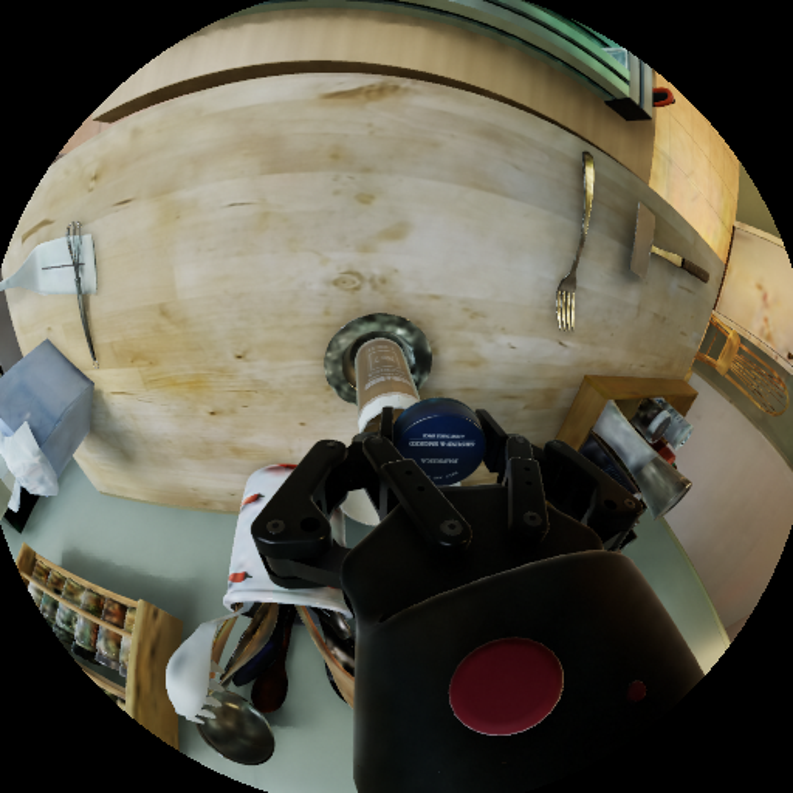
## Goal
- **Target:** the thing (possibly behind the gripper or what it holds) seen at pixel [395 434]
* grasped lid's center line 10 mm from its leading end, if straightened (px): [440, 449]
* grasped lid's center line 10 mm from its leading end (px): [438, 448]

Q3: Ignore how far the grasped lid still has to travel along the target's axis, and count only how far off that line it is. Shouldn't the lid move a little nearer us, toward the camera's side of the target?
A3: No

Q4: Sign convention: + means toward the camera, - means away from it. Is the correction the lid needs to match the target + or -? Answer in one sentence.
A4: The correction is -.

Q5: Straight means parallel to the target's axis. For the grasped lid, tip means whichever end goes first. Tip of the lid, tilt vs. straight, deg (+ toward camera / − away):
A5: -9.3°

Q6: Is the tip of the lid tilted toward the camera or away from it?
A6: away

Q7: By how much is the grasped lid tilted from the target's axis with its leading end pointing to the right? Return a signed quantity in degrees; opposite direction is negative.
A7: 5.3

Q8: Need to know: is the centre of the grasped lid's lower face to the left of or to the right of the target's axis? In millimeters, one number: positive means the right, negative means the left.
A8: 23.5
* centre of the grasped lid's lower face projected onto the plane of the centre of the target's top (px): [427, 413]
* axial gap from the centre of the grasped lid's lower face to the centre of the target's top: 22.0 mm
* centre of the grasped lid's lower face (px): [436, 437]
